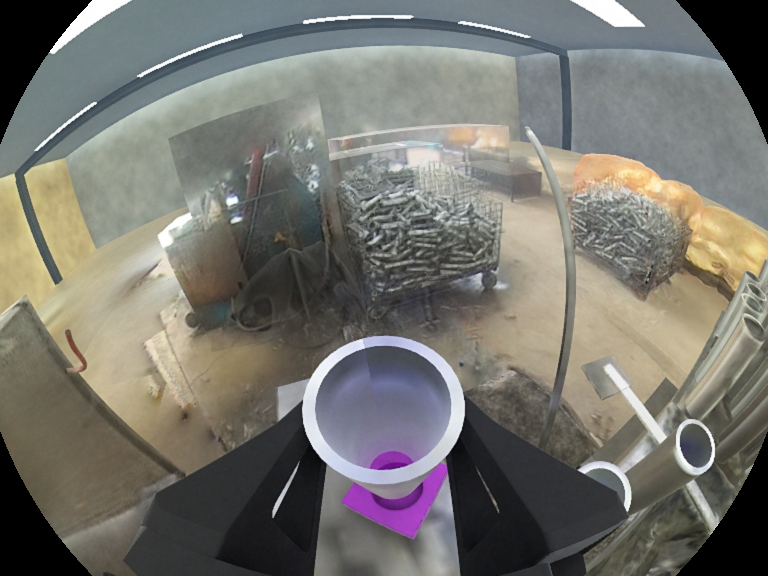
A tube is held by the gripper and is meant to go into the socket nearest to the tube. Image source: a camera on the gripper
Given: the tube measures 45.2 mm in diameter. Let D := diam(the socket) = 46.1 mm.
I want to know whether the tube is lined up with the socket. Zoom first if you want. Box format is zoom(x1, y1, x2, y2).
zoom(230, 286, 520, 576)
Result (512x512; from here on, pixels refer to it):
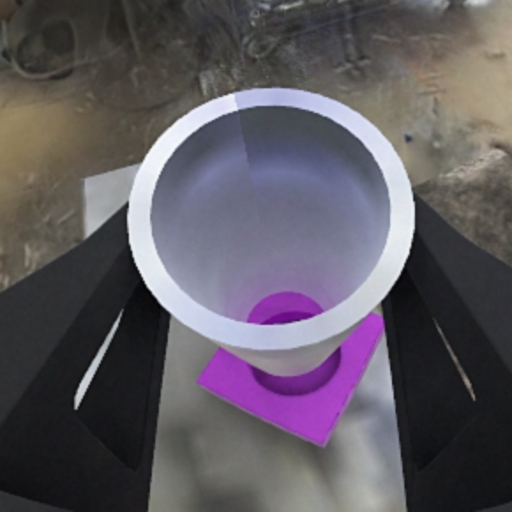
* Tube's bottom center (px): [287, 329]
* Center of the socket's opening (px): [293, 352]
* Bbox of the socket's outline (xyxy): [246, 311, 341, 395]
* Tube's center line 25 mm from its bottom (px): [286, 323]
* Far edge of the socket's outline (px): [279, 313]
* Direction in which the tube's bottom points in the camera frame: [0.04, 0.70, 0.72]
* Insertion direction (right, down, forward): [0.13, 0.82, 0.55]
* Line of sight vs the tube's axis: 7 degrees

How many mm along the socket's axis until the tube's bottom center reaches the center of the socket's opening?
Hard to tell from this far: about 7 to 34 mm. A closer look would settle it.
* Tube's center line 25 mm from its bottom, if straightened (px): [281, 311]
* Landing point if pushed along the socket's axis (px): [291, 342]

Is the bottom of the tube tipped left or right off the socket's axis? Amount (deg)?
1 degree left

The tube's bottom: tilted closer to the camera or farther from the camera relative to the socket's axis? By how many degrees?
13 degrees farther

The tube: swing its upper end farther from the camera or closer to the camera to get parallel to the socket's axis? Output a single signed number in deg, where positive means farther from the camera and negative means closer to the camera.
13

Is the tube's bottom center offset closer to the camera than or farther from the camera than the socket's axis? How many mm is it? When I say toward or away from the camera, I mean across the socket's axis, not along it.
5.5 mm farther

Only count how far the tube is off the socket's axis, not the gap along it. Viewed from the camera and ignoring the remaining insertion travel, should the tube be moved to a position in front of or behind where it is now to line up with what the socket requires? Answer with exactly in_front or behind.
in_front
